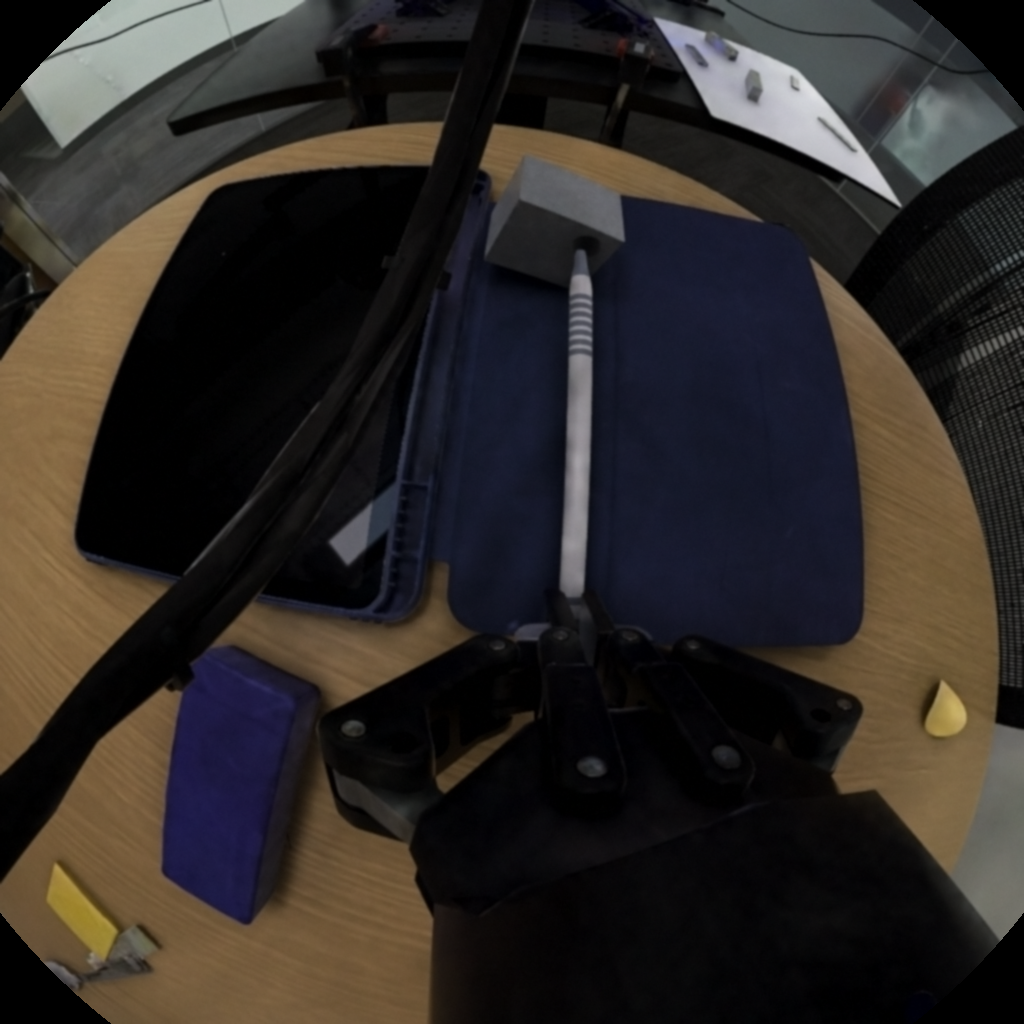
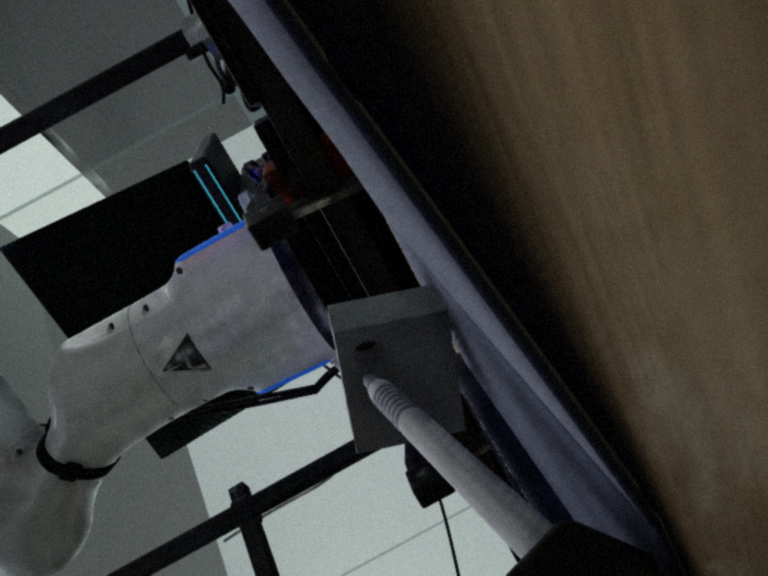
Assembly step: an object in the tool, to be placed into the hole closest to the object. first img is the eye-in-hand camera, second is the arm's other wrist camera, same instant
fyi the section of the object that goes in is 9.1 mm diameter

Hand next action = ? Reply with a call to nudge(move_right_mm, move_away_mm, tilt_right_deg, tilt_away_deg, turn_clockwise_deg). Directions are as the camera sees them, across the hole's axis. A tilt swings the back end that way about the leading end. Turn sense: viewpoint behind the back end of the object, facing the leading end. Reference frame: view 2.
nudge(3.3, -4.2, -10, 4, 0)

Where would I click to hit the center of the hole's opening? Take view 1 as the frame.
(586,246)

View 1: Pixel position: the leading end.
(580,250)

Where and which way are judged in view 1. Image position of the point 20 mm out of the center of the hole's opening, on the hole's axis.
(586,278)

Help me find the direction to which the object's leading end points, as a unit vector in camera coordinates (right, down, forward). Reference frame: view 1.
[0.05, -1.00, 0.02]

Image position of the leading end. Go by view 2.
(368,379)

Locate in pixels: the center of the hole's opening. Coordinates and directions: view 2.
(370,358)

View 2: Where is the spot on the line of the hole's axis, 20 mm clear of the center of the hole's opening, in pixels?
(377,378)

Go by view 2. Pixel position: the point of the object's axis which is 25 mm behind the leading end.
(387,398)

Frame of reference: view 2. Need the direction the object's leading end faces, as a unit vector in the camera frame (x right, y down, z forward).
[-0.27, -0.12, 0.95]

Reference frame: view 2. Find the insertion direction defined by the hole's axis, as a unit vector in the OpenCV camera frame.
[-0.14, -0.25, 0.96]

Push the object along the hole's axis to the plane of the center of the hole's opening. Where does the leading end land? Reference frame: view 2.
(365,371)

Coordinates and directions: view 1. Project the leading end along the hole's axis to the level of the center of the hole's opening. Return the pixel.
(580,239)
